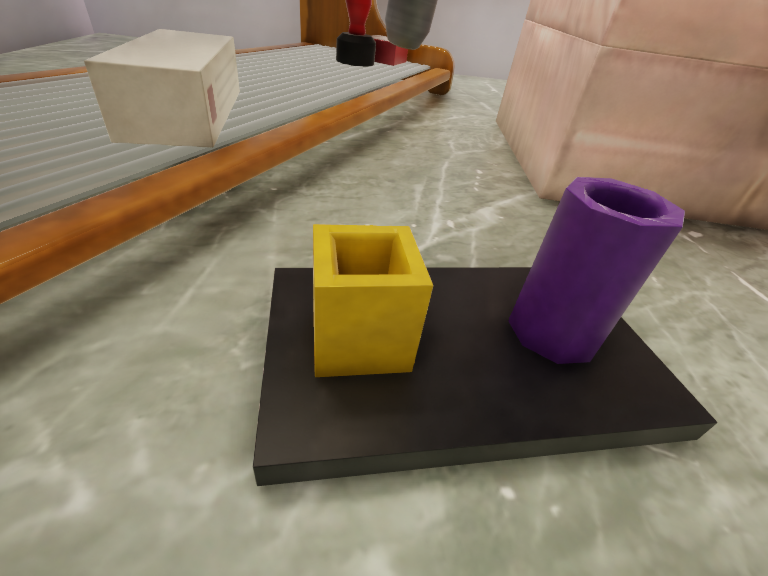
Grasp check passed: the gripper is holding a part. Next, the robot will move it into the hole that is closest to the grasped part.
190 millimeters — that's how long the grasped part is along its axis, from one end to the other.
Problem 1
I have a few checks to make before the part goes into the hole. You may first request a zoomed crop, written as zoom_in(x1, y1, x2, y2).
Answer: zoom_in(270, 0, 690, 420)
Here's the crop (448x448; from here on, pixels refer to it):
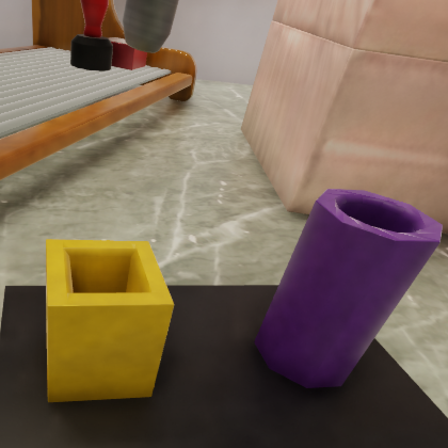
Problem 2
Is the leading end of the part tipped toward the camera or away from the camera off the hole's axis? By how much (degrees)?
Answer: 6° away
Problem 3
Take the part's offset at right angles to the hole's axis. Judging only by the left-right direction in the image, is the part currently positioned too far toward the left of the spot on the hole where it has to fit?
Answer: No
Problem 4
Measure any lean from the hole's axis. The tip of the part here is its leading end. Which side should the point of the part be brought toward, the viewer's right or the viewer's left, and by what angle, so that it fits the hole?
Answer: The viewer's right, 7°
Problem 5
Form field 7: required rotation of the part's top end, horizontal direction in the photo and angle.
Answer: Left, 7°
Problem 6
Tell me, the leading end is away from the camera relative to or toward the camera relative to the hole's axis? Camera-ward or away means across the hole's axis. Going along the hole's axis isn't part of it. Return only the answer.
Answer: away
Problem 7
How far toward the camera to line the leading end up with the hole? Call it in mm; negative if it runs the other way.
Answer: 3
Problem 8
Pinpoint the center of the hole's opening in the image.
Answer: [105, 268]
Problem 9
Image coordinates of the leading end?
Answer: [141, 47]
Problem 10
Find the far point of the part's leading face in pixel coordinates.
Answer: [142, 43]
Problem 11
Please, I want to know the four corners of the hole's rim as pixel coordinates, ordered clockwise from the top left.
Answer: [65, 248], [134, 249], [149, 291], [69, 291]
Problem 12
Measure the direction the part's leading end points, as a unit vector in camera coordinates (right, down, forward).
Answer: [-0.22, 0.69, 0.69]
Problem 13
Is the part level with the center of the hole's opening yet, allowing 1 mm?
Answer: no
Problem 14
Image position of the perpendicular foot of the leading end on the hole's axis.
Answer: [127, 48]
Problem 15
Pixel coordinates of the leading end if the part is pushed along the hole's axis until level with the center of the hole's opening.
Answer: [116, 262]
